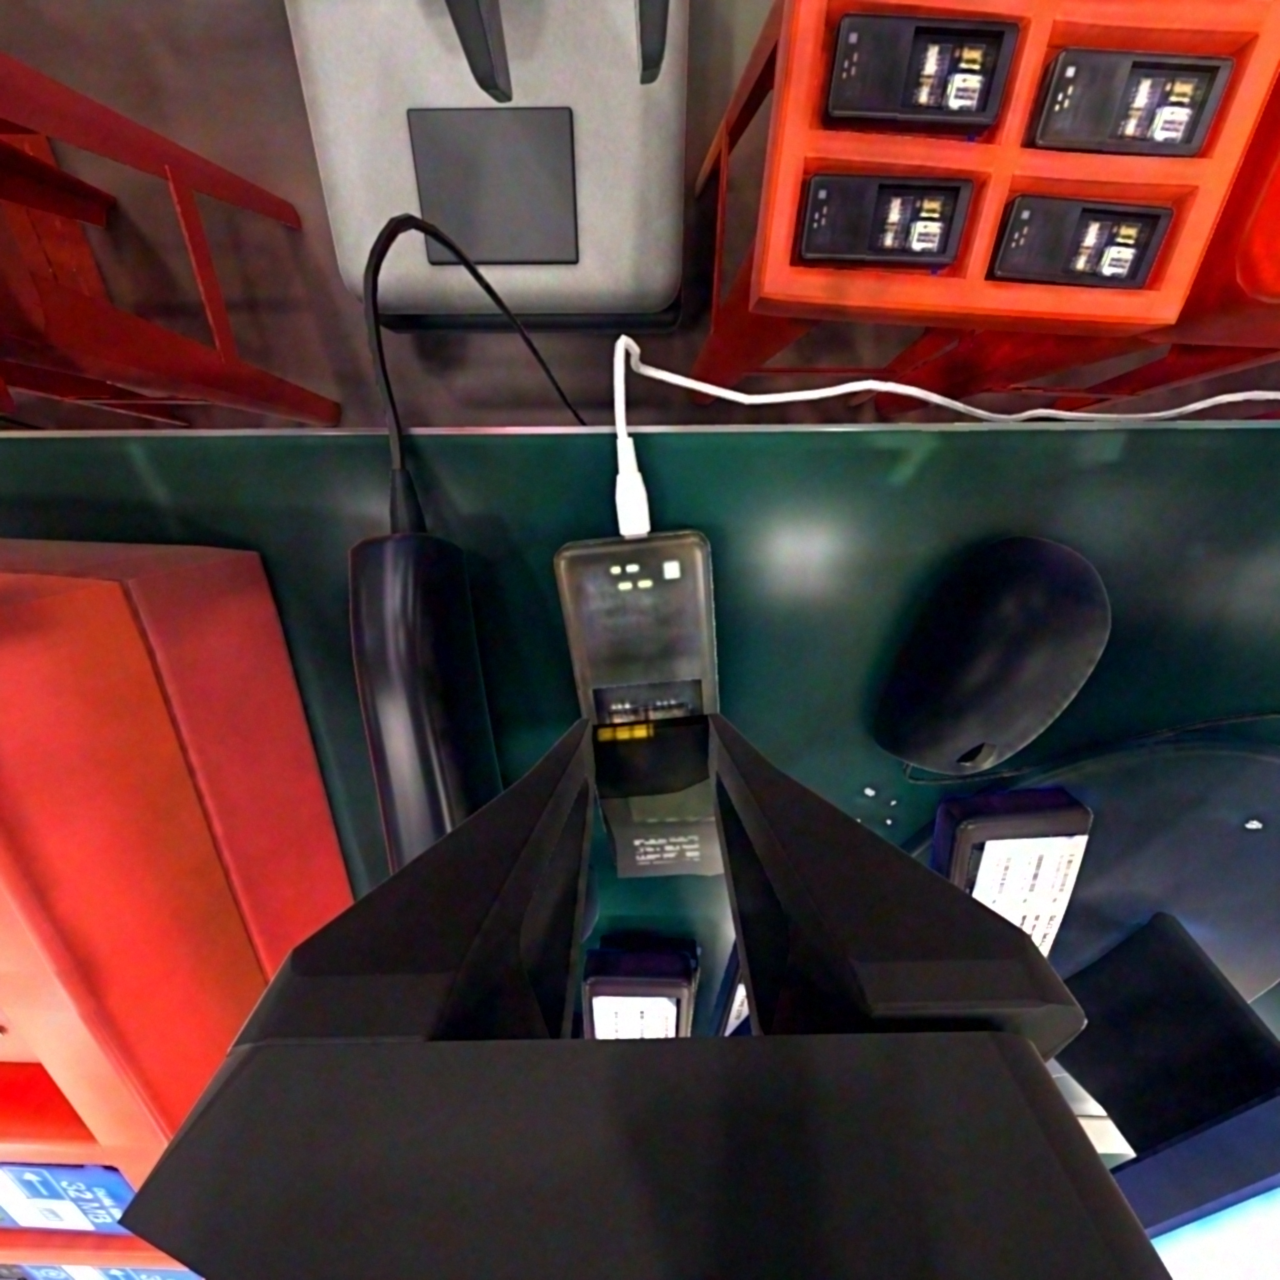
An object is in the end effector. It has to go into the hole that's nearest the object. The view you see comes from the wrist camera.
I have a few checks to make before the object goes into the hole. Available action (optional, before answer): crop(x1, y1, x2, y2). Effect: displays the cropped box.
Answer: crop(460, 580, 770, 890)
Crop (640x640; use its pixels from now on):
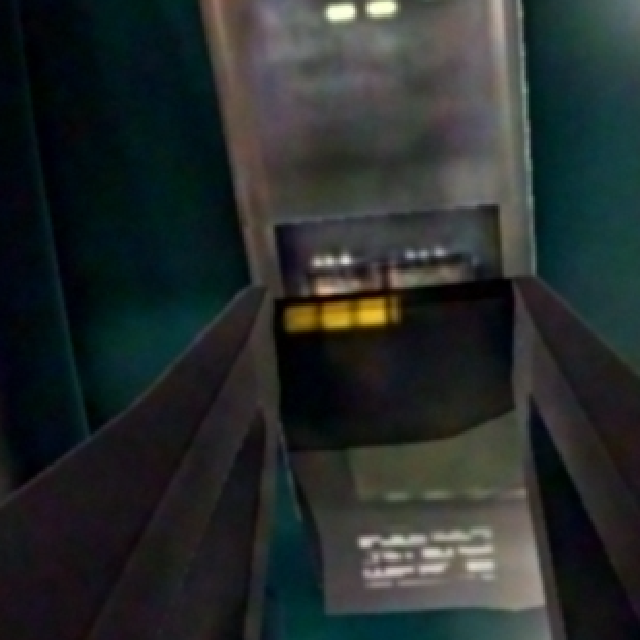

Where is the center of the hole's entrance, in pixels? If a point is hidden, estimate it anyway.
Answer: (401, 359)

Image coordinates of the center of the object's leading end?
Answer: (409, 432)

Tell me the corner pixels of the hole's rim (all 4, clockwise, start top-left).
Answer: (270, 223), (500, 202), (518, 478), (316, 494)

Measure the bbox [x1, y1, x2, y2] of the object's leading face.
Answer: [259, 272, 535, 561]

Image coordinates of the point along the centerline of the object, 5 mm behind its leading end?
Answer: (409, 459)

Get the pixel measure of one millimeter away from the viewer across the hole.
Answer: 4.9

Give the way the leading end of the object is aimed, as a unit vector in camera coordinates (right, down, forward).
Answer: [0.01, -0.46, 0.89]

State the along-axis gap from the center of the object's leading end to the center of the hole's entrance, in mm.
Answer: 23.9

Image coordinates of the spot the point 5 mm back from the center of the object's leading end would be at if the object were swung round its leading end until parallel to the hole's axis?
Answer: (410, 456)

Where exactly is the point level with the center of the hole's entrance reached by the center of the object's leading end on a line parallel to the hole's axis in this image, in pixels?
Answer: (405, 334)

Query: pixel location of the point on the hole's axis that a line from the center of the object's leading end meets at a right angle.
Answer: (404, 459)

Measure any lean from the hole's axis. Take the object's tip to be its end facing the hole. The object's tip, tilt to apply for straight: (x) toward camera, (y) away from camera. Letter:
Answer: y

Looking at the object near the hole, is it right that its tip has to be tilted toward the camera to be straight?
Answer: No

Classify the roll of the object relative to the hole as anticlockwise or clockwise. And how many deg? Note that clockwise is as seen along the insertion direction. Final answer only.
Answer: 1° anticlockwise

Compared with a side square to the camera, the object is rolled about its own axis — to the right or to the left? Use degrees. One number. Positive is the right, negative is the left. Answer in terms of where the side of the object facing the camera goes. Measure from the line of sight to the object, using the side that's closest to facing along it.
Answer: -5

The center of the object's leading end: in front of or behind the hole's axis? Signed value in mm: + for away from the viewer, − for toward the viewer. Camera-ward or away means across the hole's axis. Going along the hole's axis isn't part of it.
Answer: -4.9

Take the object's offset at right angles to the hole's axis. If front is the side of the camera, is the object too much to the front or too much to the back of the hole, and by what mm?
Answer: Too much to the front, 4.9 mm.
